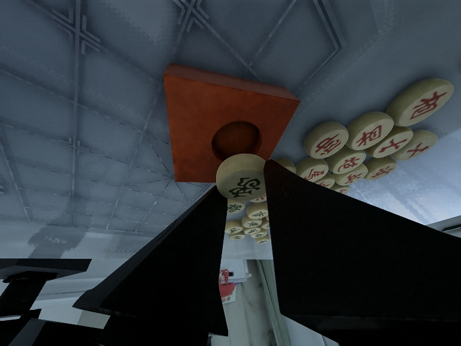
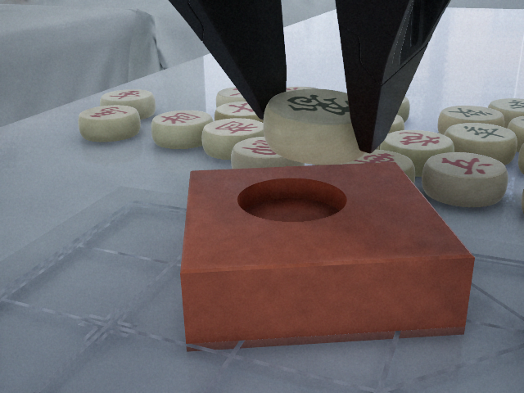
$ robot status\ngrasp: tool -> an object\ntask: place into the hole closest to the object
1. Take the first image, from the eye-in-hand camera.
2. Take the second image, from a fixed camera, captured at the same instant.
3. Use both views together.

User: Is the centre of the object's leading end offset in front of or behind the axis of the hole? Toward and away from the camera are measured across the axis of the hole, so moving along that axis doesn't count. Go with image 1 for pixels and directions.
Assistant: Behind

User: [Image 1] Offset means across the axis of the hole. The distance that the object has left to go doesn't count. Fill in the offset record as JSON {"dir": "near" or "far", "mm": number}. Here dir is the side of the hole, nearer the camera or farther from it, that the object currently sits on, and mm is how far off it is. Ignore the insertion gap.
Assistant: {"dir": "far", "mm": 9}

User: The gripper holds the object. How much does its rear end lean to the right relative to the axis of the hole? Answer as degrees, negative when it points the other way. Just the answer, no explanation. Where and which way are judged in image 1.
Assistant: -6

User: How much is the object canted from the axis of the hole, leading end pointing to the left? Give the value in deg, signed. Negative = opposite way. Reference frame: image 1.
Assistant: -6
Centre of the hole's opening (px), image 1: (237, 145)
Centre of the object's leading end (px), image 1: (242, 171)
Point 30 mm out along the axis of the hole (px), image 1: (245, 176)
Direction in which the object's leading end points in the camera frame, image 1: [-0.03, -0.75, 0.66]
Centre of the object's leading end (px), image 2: (317, 142)
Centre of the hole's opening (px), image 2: (291, 198)
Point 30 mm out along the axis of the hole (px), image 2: (292, 112)
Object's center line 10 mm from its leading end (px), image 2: (319, 114)
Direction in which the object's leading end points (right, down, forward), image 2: [-0.03, 0.88, 0.48]
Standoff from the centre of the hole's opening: 18 mm
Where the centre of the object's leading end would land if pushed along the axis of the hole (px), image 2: (316, 193)
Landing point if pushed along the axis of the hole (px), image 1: (238, 154)

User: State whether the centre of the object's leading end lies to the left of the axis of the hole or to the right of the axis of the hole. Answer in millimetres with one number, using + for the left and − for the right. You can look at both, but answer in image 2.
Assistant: -8

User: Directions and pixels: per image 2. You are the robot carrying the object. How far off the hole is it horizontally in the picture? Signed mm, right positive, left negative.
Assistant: +8 mm
